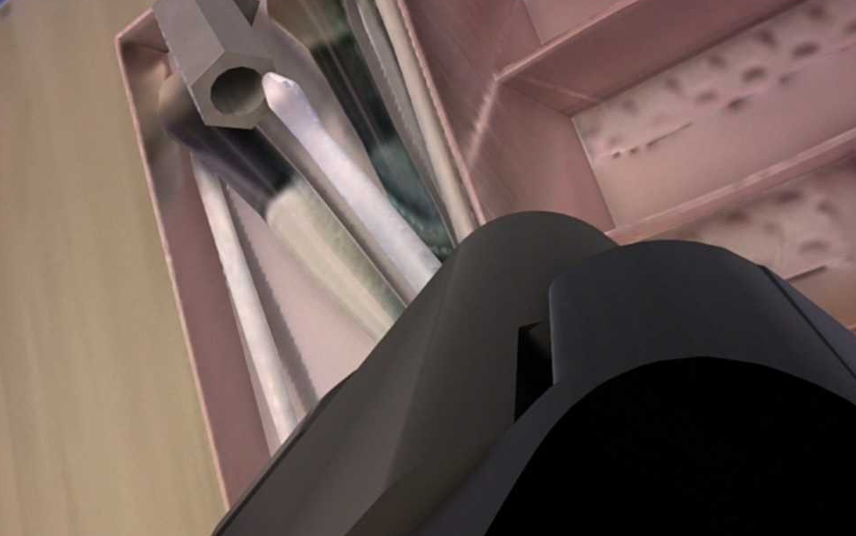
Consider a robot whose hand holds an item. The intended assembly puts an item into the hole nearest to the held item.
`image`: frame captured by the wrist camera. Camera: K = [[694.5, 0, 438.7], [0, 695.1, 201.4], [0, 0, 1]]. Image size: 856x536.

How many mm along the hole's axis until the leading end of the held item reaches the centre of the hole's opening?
3.2 mm
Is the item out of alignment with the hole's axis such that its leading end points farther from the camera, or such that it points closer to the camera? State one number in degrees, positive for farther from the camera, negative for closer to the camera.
-8.9
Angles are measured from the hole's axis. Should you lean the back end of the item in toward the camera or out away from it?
toward
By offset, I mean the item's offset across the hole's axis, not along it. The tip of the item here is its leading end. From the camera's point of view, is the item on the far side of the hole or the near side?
The near side
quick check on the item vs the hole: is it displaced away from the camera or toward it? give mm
toward the camera, 1.1 mm
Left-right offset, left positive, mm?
-8.2 mm
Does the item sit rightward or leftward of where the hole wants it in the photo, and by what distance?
Rightward, 8.2 mm
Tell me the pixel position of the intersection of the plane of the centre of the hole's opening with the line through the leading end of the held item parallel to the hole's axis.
(265, 72)
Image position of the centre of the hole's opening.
(238, 92)
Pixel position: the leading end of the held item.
(269, 78)
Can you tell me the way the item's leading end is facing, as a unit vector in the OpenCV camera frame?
[-0.57, -0.64, 0.52]
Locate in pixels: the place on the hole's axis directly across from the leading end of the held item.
(242, 98)
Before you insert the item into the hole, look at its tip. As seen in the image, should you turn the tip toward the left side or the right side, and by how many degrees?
The right side, 4.4 degrees
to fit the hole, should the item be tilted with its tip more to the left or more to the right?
right
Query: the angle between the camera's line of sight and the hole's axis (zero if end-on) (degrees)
33.2°
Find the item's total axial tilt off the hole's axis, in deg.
9.9°
